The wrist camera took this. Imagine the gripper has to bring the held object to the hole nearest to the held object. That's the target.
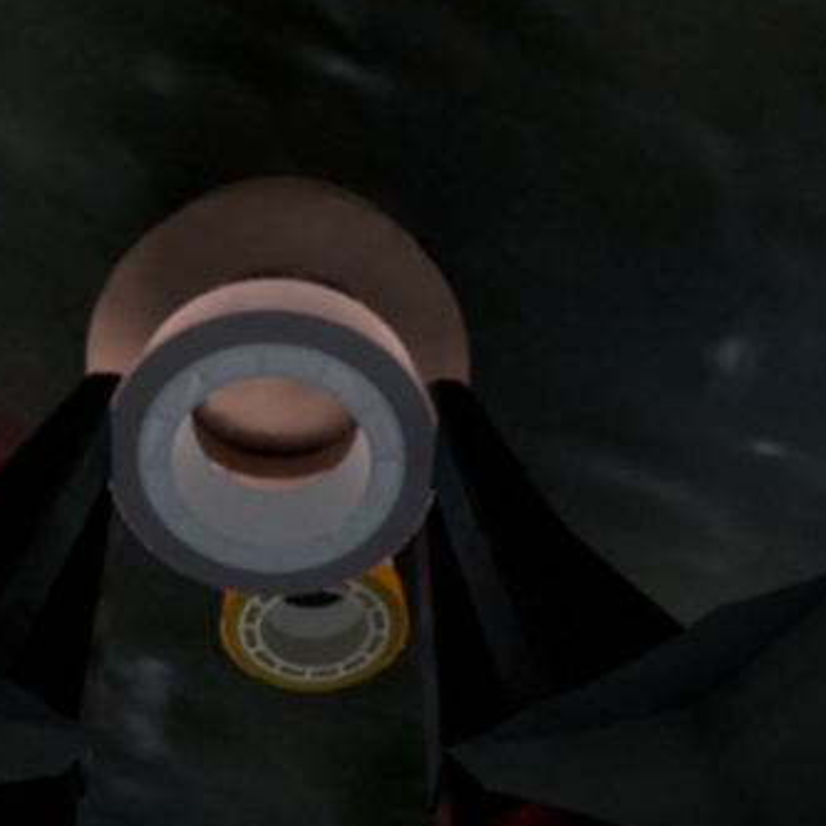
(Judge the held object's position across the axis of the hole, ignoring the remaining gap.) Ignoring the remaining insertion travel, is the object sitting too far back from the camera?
No.
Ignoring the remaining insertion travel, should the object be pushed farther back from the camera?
Yes.
